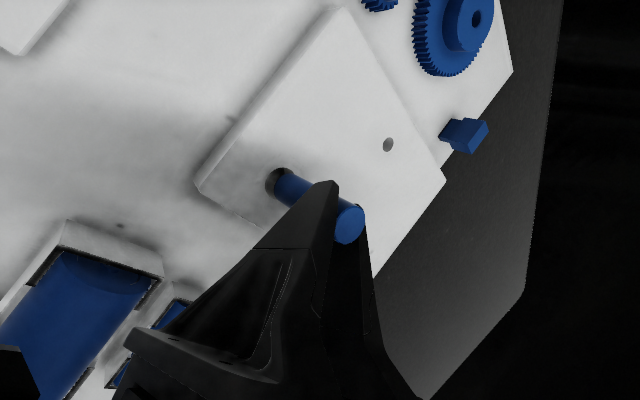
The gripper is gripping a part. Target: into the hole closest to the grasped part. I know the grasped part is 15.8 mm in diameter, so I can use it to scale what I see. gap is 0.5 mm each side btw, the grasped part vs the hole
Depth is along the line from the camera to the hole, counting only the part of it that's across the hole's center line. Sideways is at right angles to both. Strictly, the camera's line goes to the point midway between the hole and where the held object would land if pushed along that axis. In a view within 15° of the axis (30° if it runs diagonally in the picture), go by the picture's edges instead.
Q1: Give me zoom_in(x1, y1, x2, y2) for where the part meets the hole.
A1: zoom_in(240, 130, 370, 260)
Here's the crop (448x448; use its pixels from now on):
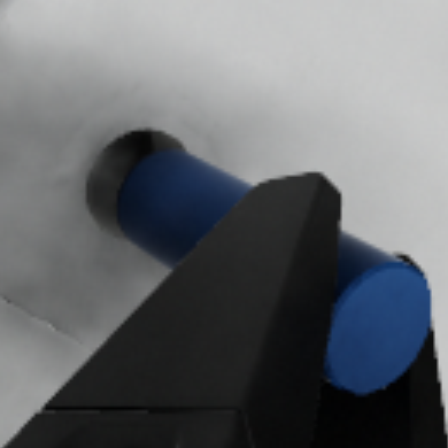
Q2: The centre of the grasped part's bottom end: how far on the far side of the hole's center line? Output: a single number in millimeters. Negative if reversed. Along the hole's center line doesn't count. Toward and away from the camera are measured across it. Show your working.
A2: Leading end at [163, 199], hole at [141, 185]
Gap along the axis ≈ 1.8 mm
Pushed straight in, it lands at [157, 195]
Its miss has a component of 18.8 px further from the camera
Scale that way ≈ 5.74 px/mm
Offset = 18.8 / 5.74 = 3.3 mm
So: 3.3
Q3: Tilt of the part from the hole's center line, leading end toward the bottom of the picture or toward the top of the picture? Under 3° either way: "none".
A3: down
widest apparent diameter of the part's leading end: 107 px
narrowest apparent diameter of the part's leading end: 89 px
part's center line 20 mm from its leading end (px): [236, 243]
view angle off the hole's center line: 32°
